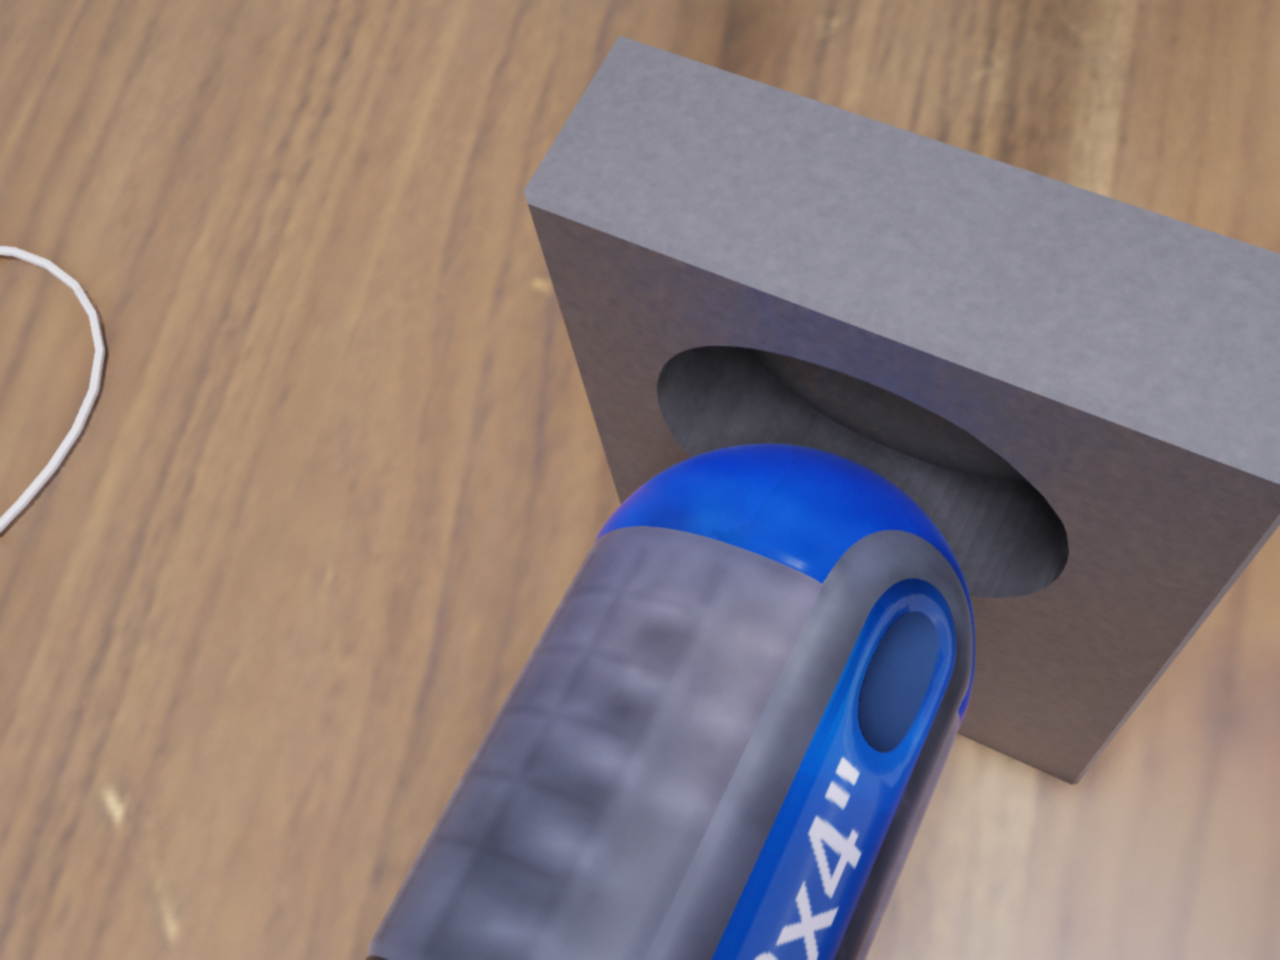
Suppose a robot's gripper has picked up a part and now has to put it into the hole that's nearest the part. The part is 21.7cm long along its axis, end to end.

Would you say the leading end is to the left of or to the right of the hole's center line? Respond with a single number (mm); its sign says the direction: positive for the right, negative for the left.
-0.3
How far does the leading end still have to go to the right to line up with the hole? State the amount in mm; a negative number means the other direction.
0.3
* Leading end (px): [844, 491]
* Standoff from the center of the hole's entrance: 0.5 mm
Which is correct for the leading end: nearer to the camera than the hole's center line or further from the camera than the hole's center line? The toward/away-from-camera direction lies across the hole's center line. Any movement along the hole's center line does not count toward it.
Further
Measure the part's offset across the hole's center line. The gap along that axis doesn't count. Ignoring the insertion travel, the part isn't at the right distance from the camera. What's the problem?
It's too far from the camera.
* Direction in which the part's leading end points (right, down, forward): [0.45, -0.79, 0.42]
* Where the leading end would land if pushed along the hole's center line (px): [846, 487]
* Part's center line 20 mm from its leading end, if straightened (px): [745, 694]
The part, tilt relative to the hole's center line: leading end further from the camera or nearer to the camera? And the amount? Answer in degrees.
6.7° further
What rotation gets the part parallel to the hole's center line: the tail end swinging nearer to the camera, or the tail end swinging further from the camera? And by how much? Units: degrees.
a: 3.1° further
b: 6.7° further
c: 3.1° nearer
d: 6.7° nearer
b
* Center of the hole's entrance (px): [853, 481]
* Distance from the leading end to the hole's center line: 2.0 mm
